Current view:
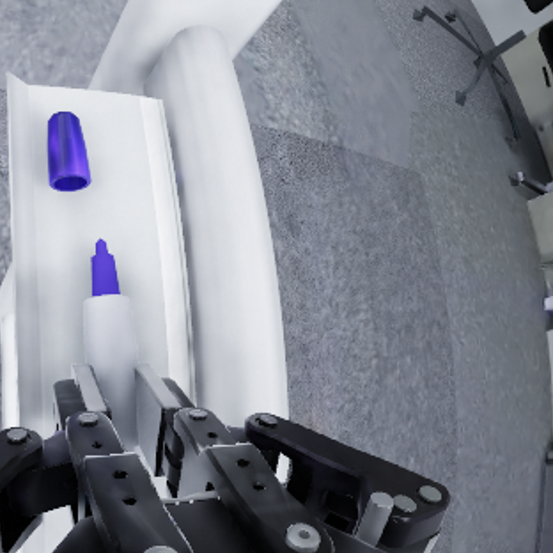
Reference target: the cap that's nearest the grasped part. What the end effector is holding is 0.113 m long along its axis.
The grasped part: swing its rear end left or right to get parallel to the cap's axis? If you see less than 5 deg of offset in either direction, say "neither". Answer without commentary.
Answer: neither

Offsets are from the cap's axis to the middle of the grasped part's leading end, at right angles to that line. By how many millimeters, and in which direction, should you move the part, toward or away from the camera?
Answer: 2.7 mm toward the camera

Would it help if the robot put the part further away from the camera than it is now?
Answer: No

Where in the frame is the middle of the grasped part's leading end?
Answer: [100, 237]

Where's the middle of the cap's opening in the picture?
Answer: [70, 183]

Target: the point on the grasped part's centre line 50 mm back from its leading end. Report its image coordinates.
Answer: [113, 382]

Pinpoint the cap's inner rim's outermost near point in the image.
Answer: [69, 176]

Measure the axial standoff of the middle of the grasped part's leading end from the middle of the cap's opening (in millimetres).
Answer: 20.5 mm

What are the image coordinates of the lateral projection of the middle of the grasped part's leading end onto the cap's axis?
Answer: [75, 237]

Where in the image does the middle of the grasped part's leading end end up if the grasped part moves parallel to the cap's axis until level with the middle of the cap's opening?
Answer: [94, 184]
